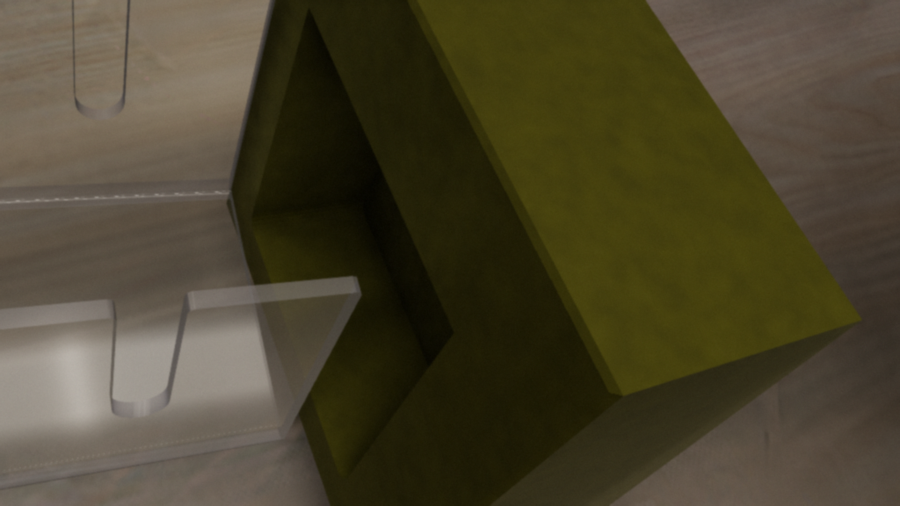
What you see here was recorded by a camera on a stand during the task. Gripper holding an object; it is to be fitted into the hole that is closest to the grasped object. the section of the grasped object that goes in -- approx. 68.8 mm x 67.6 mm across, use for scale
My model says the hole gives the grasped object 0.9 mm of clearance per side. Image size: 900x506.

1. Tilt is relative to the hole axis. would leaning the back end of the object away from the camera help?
no
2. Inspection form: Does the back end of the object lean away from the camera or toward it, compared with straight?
The back end leans 3° away from the camera.
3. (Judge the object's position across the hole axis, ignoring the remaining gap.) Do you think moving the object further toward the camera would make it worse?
No
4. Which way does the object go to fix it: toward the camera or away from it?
Toward the camera, 4.5 mm.
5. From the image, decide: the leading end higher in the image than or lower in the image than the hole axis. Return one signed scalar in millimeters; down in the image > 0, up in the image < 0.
-9.1
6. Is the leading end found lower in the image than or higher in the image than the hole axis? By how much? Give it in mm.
higher, 9.1 mm
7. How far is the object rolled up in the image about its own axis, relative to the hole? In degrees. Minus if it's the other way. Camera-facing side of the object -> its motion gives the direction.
-2
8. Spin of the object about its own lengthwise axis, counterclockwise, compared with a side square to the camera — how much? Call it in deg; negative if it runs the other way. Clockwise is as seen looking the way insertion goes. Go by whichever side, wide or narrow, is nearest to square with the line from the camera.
32
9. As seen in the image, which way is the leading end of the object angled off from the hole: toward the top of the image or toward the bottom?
bottom
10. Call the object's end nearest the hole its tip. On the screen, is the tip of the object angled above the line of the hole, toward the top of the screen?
No
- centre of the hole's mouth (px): (327, 264)
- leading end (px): (278, 226)
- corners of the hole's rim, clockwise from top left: (308, 6), (454, 332), (342, 484), (250, 222)
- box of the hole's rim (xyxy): [250, 6, 454, 484]
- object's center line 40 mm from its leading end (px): (59, 240)
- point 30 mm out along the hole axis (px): (174, 291)
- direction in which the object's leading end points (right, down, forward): [0.90, -0.08, 0.43]
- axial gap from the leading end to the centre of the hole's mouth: 7.0 mm
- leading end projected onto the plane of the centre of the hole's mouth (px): (311, 221)
